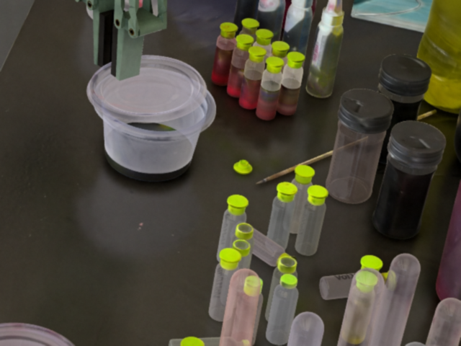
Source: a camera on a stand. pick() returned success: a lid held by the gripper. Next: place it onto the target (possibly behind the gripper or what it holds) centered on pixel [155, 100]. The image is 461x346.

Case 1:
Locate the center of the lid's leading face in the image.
[147, 90]
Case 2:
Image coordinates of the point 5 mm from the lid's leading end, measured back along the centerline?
[146, 85]
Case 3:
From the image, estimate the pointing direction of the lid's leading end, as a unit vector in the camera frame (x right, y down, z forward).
[-0.02, 0.81, 0.58]
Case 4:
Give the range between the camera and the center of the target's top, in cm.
126.3 cm
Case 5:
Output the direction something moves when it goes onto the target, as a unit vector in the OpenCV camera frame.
[-0.14, 0.80, 0.58]
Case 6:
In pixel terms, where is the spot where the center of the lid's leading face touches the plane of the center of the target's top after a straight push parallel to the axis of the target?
[145, 99]
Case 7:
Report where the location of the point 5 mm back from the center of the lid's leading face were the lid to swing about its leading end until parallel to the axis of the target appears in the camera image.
[147, 85]
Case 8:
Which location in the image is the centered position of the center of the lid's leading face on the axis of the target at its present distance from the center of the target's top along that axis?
[156, 92]
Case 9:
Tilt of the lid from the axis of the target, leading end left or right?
right
